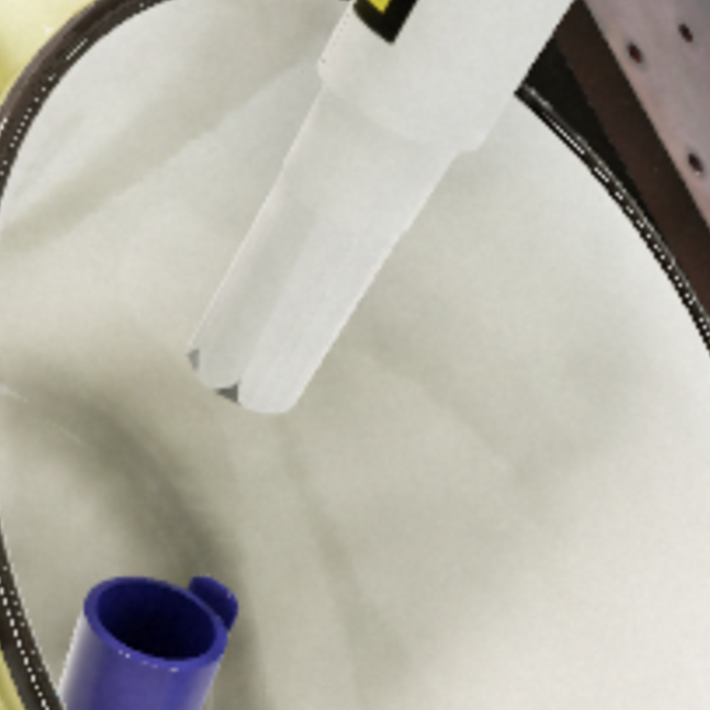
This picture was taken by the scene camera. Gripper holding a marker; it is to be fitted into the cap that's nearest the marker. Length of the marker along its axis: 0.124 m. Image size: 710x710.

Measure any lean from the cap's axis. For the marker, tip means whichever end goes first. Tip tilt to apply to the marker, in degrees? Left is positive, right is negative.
-10°
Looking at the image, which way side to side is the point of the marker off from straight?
Left
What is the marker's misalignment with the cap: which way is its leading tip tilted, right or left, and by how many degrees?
Left, 10 degrees
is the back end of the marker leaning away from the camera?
no
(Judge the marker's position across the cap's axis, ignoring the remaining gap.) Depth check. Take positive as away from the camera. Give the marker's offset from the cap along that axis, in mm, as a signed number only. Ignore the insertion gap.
+3.9
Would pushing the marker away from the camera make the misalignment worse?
Yes
